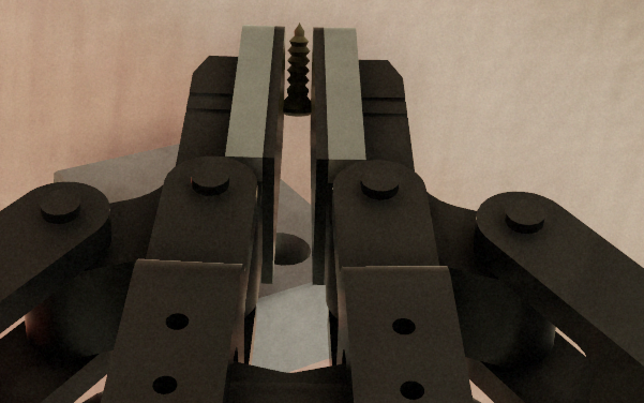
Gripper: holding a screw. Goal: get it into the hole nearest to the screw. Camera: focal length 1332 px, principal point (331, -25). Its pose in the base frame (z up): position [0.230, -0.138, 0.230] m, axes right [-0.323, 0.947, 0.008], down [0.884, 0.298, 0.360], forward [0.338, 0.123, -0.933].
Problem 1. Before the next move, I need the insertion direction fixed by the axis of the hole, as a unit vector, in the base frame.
[0.97, 0.22, 0.00]

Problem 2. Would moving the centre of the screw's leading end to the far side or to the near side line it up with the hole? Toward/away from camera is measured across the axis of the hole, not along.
near side

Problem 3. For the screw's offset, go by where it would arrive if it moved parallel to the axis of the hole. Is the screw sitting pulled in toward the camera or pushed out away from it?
Pushed out away from the camera, 2.0 mm.

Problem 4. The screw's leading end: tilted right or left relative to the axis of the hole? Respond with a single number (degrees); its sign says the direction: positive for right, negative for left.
4

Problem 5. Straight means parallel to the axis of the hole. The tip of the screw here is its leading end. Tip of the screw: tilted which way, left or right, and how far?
4° to the right

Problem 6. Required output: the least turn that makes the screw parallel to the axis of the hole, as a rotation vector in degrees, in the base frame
[-3, 15, -4]

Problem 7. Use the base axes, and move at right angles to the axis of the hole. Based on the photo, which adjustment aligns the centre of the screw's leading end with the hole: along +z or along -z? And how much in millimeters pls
2.0 mm +z

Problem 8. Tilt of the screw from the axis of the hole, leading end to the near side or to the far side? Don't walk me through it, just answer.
near side

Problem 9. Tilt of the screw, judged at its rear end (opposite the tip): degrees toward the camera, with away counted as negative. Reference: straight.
-15°

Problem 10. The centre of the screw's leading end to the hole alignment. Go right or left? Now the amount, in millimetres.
0.2 mm left

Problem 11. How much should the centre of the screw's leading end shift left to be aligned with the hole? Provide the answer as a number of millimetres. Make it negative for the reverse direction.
0.2

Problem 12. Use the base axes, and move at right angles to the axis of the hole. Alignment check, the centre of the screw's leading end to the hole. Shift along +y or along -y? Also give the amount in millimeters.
0.3 mm -y
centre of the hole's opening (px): (281, 248)
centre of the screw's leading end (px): (297, 114)
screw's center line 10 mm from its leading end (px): (298, 53)
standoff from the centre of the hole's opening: 24.1 mm
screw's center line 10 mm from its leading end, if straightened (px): (303, 58)
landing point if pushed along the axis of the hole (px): (283, 242)
